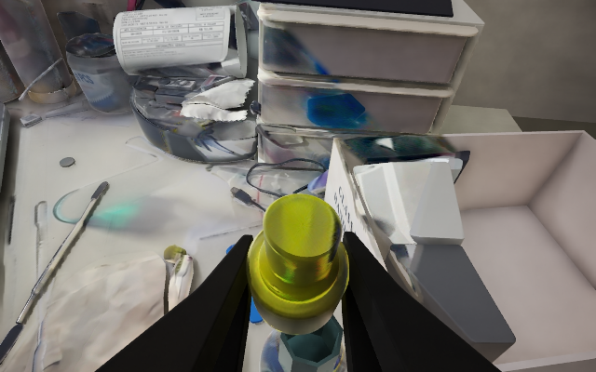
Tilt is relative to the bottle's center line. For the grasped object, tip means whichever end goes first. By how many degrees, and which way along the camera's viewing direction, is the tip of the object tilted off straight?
14.6° away from the camera
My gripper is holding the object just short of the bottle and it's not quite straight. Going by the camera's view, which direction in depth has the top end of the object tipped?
Toward the camera
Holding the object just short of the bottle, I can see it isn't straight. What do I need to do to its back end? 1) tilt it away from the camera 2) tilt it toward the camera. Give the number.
1
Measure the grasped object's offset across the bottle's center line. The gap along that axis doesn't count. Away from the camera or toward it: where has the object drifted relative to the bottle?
Away from it
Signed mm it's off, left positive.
8.6 mm
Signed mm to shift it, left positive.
-8.6 mm
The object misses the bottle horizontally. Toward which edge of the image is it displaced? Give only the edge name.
left
